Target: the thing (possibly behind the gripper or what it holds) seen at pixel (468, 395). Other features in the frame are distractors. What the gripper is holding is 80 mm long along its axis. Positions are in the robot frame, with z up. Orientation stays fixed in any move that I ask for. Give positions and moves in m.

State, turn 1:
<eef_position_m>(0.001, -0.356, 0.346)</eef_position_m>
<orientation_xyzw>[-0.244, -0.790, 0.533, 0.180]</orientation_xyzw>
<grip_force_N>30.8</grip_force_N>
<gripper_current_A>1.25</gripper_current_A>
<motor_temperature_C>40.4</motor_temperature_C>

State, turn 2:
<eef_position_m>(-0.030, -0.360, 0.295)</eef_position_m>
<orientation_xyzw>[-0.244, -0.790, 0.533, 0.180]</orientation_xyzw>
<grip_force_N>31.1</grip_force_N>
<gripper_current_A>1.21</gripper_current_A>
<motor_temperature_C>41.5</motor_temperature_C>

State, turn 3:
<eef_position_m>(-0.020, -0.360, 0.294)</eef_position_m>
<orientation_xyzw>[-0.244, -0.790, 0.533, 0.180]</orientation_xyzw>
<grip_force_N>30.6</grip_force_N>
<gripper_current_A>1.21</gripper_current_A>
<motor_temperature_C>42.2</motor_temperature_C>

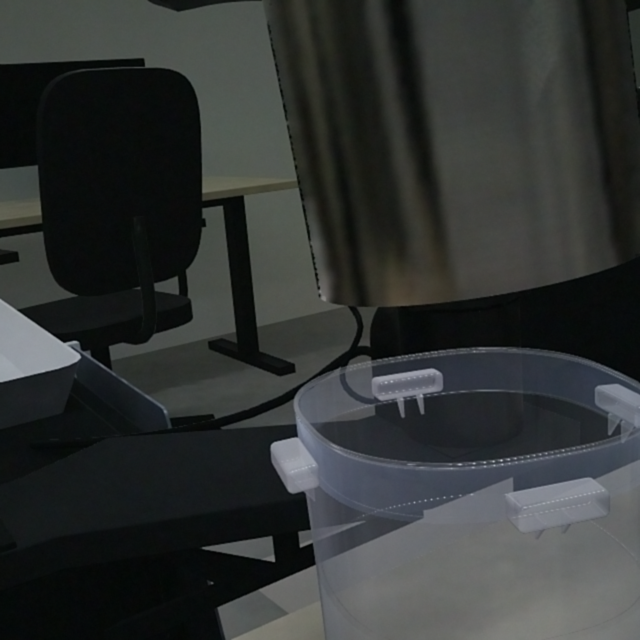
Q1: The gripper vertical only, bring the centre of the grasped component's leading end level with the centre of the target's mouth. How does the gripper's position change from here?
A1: (0.000, 0.000, -0.032)
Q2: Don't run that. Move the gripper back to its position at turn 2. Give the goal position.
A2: (-0.030, -0.360, 0.295)
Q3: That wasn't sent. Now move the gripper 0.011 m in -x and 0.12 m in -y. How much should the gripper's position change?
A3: (-0.011, -0.120, 0.000)
